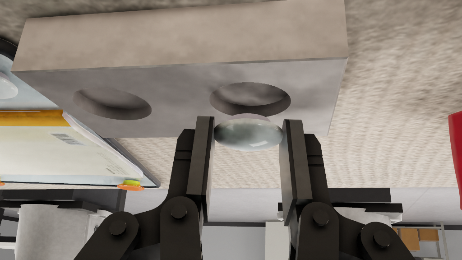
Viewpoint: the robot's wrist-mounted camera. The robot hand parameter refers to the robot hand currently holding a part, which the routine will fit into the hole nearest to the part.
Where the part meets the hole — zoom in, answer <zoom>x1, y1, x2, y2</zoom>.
<zoom>160, 20, 320, 180</zoom>
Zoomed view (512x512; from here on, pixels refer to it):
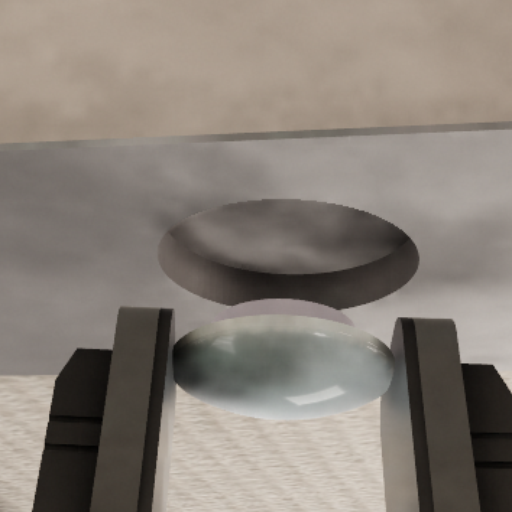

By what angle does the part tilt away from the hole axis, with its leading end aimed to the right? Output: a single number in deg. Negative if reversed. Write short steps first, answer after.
Leading end at [283, 331]
10 mm back along its center line: [280, 401]
If it were straight, that would be at [280, 403]
The difference has a component of 0.0 px to the right
At about 7.78 px/mm, that's 0.0 / 7.78 = 0.0 mm
Its tail end leans asin(0.0 / 10) = 0° that way
=> 0

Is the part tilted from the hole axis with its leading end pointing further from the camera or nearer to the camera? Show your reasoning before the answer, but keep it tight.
If it were straight, the part would be seen about 68° from end-on
It's seen about 65° from end-on
Its tail end leans 68 - 65 = 3° nearer to the camera, so its leading end points further from the camera
=> further

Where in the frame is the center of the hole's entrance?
[287, 262]

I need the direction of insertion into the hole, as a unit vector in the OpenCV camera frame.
[0.05, -0.93, 0.36]

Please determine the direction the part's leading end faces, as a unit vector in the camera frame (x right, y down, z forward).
[0.05, -0.91, 0.41]

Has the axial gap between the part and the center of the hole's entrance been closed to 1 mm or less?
no

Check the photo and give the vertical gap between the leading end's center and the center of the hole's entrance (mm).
9.8

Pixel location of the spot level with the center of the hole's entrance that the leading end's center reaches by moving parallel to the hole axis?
[285, 264]
